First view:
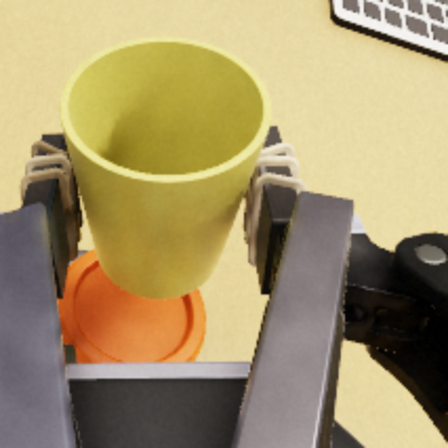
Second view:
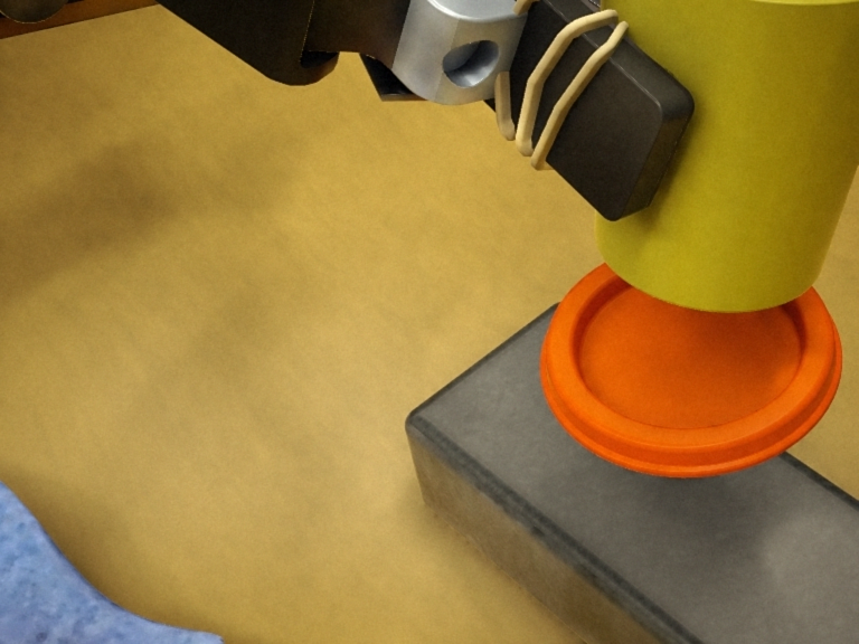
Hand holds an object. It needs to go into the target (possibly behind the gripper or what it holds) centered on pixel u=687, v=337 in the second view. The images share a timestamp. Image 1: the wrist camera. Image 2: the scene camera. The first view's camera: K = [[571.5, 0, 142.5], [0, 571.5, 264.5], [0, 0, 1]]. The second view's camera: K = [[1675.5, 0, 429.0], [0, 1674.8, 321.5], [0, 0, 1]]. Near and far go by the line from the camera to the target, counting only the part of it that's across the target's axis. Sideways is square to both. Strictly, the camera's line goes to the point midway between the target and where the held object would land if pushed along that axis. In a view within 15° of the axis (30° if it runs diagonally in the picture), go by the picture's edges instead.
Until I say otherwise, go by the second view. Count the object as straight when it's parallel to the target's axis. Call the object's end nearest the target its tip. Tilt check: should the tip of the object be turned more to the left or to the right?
right
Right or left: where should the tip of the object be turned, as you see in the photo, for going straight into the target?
right
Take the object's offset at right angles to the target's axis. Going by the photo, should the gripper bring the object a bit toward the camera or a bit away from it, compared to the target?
A bit away from the camera, 4.4 mm.
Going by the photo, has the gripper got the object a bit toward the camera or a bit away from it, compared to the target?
A bit toward the camera, 4.4 mm.
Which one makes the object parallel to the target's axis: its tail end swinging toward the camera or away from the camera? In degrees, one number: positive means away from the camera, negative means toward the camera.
-10
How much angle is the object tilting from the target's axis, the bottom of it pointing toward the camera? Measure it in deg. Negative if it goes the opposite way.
10
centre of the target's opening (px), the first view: (135, 305)
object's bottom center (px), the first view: (158, 246)
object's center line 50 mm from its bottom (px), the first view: (164, 115)
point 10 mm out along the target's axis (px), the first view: (143, 290)
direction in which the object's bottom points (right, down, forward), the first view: [-0.01, 0.55, 0.84]
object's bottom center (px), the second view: (707, 246)
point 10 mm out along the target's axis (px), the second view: (684, 297)
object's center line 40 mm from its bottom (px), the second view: (749, 19)
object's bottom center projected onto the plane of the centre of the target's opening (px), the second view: (711, 355)
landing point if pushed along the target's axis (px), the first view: (136, 289)
